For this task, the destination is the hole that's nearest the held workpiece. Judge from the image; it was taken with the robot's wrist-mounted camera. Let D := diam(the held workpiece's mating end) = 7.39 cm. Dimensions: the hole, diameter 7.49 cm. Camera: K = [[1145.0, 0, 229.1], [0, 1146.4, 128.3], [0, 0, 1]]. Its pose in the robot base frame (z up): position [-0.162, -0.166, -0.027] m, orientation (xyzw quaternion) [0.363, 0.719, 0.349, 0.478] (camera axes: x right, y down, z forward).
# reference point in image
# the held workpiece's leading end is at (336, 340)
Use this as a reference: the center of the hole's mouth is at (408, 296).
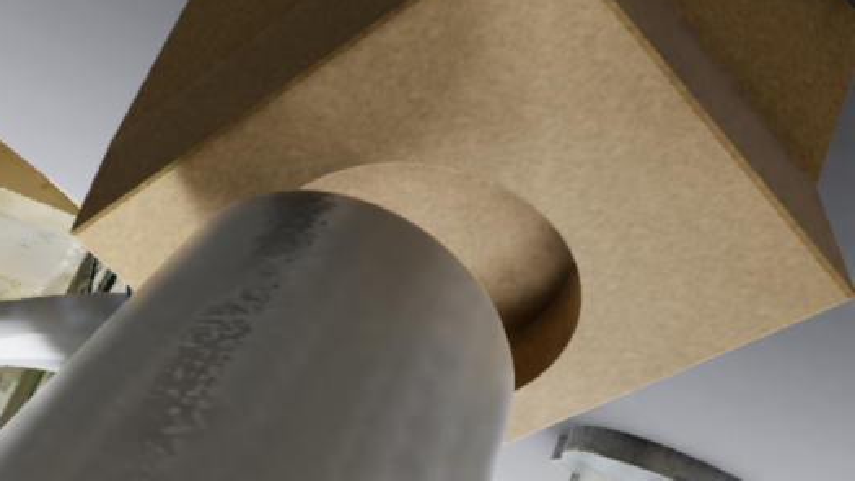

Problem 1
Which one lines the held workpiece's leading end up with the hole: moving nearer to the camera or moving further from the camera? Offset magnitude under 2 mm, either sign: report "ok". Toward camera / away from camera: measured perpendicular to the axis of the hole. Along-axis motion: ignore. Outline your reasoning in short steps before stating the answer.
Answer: Leading end at (336, 340), hole at (408, 296)
Gap along the axis ≈ 28.3 mm
Pushed straight in, it lands at (349, 249)
Its miss has a component of 39.0 px nearer to the camera
Scale that way ≈ 3.35 px/mm
Offset = 39.0 / 3.35 = 11.6 mm
Answer: further

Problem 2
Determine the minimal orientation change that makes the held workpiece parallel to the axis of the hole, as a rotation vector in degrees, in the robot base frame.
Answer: [-12, -1, -9]

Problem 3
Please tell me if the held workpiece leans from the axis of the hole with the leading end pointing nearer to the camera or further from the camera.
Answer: further

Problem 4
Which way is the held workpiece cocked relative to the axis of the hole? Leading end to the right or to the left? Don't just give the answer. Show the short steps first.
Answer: Leading end at (336, 340)
30 mm back along its center line: (282, 438)
If it were straight, that would be at (318, 460)
The difference has a component of 37.9 px to the left
At about 5.56 px/mm, that's 37.9 / 5.56 = 6.8 mm
Its back end leans asin(6.8 / 30) = 13° that way, so its leading end points to the right
Answer: right

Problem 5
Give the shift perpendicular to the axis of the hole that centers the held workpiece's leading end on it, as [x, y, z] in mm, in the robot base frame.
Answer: [2.7, 18.0, 2.0]

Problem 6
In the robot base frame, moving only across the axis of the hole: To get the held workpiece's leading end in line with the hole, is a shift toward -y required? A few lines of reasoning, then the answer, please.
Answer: Move to the right ≈ 14.1 mm, along [-0.39, 0.88, -0.29]
Move further from the camera ≈ 11.6 mm, along [0.70, 0.48, 0.52]
y: 14.1 × 0.88 + 11.6 × 0.48 = 18.0 mm
Answer: no

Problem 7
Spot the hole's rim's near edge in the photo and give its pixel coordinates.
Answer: (426, 163)

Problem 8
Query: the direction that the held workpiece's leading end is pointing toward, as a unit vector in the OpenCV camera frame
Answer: [0.40, -0.44, 0.81]

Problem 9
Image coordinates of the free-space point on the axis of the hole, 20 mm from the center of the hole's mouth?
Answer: (403, 361)

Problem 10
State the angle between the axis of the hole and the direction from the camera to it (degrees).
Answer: 43 degrees

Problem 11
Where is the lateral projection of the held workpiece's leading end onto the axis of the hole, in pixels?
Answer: (400, 390)
